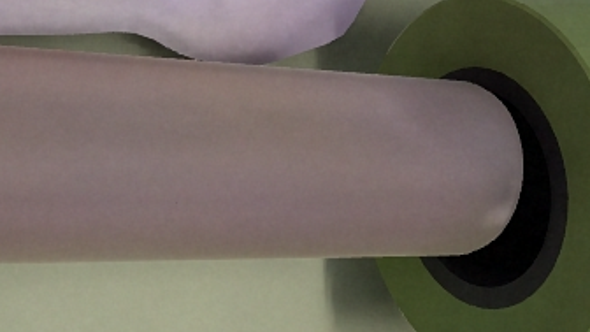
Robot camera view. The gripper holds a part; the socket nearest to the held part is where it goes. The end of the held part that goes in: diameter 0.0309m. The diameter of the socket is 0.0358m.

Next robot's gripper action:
Swing the part's rear end 6 degrees toward the bottom of the picture, pivoting on its leading end. Shift the part 3.7 mm toward the bottom of the picture. Then push it straight in.

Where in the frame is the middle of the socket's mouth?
[477, 188]

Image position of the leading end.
[467, 168]

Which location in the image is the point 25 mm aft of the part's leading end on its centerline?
[355, 164]

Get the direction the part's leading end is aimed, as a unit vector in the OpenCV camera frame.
[0.78, 0.04, 0.63]

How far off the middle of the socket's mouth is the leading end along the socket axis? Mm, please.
2.8 mm

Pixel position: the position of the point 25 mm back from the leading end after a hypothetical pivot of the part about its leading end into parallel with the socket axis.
[354, 182]

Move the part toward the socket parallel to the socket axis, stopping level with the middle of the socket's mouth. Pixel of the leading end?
[478, 166]
